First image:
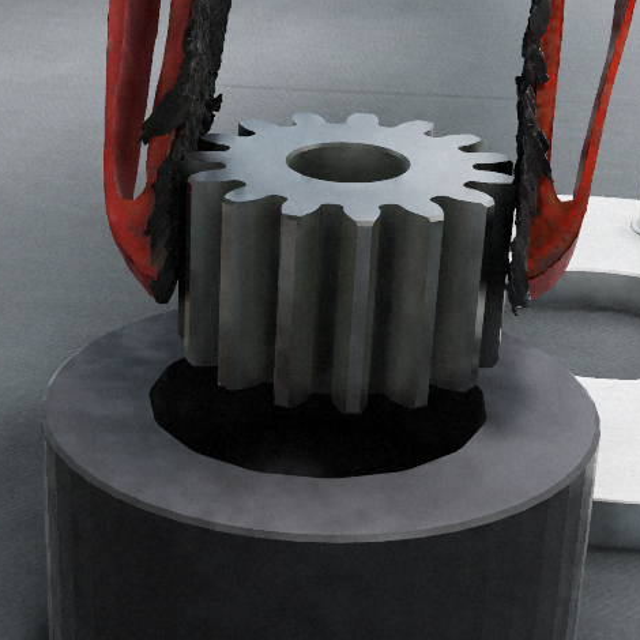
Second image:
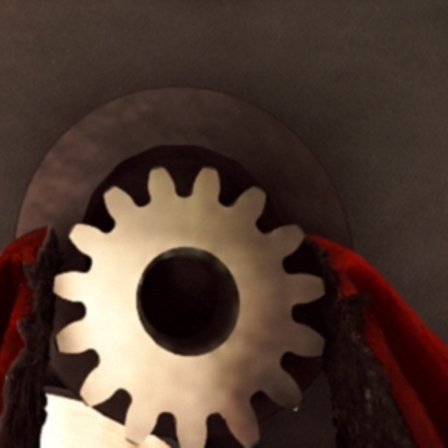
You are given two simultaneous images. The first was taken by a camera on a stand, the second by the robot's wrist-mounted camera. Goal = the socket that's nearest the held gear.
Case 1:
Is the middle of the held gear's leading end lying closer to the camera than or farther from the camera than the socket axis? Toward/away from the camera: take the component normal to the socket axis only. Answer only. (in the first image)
Farther

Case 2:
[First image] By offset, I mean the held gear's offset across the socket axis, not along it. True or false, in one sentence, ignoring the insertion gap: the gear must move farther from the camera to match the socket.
False, it must not move farther from the camera.

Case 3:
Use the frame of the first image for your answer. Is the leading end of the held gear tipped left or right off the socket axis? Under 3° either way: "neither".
neither

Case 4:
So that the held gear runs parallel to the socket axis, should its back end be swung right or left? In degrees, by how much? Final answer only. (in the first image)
Left, 1°

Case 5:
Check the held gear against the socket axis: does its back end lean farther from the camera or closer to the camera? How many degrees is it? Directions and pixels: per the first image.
Closer, 1°
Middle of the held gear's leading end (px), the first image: (336, 342)
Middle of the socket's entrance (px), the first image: (316, 398)
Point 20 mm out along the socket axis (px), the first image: (321, 254)
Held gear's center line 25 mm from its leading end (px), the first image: (347, 163)
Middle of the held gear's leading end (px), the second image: (178, 296)
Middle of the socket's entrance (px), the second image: (181, 245)
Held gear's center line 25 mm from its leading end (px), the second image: (187, 299)
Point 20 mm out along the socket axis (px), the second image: (191, 238)
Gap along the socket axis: 3.7 mm
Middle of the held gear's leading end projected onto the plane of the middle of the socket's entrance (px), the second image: (176, 295)
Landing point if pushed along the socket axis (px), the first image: (335, 367)
